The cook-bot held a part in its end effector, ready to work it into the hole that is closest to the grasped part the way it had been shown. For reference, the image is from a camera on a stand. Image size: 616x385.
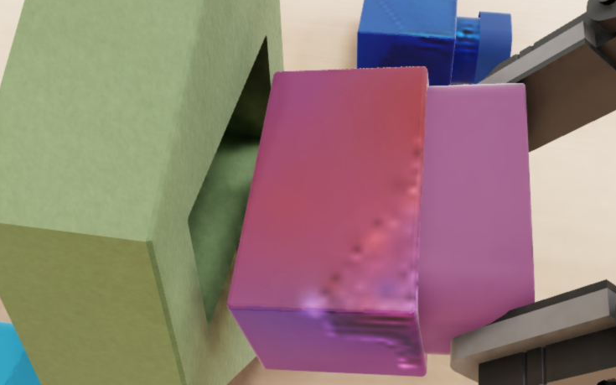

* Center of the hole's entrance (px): (239, 171)
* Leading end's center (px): (267, 216)
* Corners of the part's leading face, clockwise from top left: (271, 69), (298, 150), (262, 370), (224, 307)
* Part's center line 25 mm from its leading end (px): (375, 216)
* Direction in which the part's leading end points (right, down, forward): [-0.98, 0.01, 0.21]
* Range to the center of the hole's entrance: 18.5 cm
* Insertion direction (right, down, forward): [-0.98, -0.11, 0.15]
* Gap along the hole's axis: 8.1 mm
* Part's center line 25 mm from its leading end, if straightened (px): (375, 229)
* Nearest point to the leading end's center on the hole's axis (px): (273, 175)
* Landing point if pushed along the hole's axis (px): (233, 212)
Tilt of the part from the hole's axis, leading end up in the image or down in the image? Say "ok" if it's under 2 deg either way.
Down
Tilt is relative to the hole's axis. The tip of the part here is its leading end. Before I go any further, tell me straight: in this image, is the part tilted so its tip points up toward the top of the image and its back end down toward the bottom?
No
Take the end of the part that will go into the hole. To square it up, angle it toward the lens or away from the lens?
Toward the lens
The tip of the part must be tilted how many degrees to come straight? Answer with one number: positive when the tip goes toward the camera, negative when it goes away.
+4°
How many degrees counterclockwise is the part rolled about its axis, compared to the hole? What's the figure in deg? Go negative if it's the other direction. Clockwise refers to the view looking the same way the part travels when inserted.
12
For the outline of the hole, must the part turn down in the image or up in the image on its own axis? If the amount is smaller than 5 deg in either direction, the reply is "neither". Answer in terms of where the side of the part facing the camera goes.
Up
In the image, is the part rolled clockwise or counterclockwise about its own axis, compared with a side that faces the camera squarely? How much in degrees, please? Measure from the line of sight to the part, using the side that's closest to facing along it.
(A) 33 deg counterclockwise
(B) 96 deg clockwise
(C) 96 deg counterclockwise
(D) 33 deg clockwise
D
